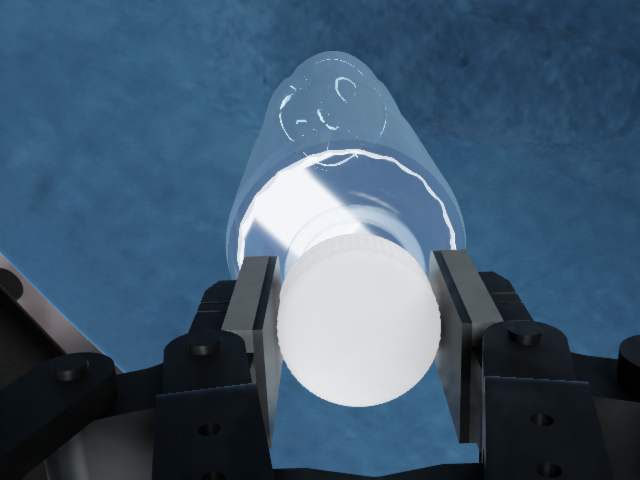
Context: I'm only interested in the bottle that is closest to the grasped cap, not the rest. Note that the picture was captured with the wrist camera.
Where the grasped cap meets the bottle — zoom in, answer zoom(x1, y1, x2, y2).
zoom(210, 110, 500, 400)
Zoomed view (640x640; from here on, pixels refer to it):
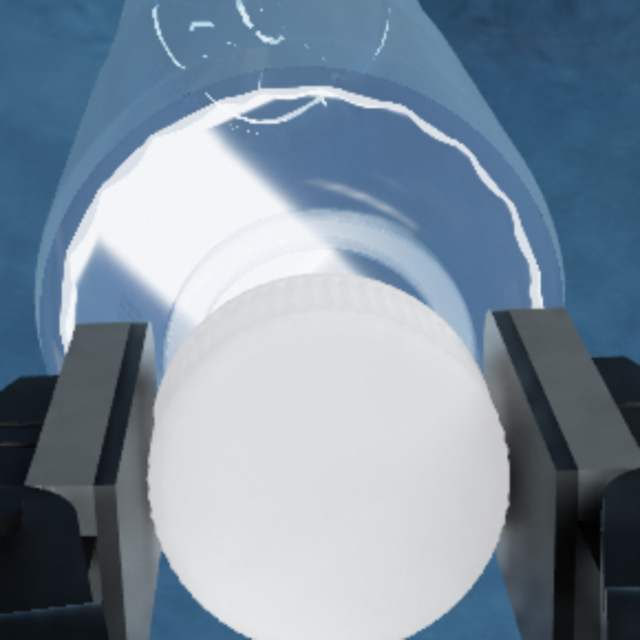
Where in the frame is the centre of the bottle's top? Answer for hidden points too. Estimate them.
[319, 369]
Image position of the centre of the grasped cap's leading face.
[322, 440]
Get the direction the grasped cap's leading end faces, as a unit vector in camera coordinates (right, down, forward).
[0.00, -0.18, 0.98]
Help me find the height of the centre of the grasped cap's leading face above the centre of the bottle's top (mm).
13 mm
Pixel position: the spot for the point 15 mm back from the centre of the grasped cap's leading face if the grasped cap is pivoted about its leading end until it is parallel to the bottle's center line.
[329, 514]
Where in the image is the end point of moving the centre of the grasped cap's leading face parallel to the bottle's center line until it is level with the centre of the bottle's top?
[317, 388]
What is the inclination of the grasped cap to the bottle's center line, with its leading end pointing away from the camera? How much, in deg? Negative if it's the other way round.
9
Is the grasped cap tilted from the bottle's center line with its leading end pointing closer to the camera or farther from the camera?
Farther
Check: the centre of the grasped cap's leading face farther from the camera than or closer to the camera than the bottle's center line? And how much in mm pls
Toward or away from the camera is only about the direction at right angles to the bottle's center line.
Farther, 2 mm
